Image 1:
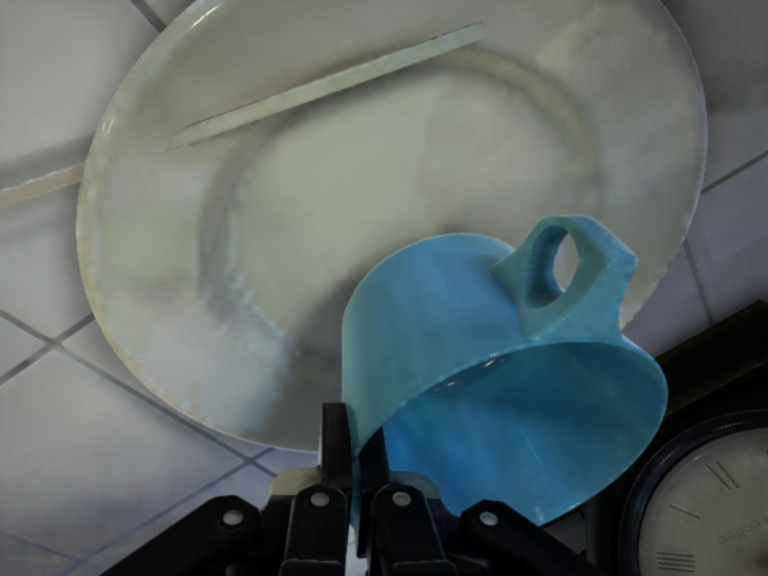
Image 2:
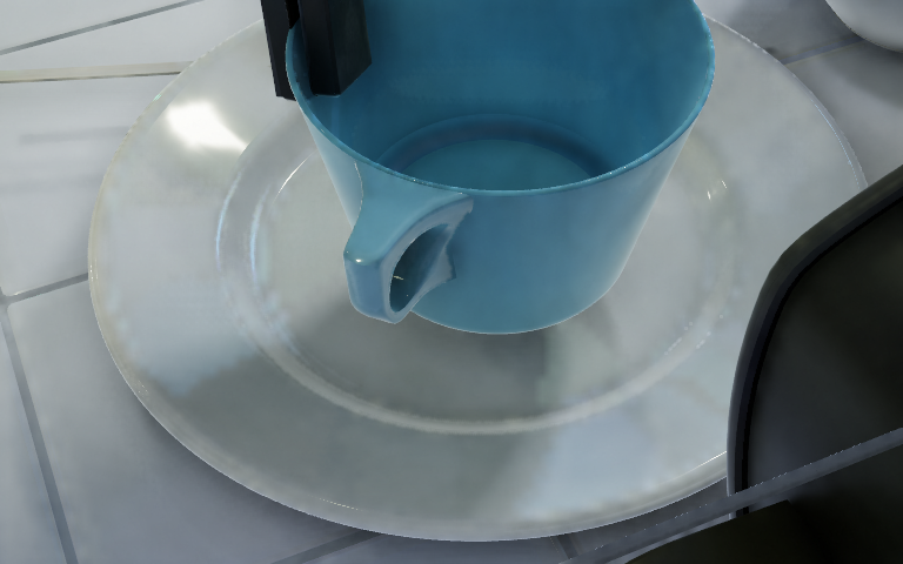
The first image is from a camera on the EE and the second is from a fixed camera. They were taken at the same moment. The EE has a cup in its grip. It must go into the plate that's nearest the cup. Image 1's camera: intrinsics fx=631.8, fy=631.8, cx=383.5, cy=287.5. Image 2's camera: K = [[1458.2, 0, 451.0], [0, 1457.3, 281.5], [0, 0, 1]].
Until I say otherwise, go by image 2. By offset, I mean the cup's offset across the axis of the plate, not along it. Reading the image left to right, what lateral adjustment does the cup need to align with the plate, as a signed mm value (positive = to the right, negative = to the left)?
-4.1 mm
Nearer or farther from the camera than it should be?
nearer
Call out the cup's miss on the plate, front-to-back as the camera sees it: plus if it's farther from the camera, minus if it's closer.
-18.1 mm
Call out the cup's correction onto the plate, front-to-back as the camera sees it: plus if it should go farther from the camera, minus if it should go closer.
+18.1 mm
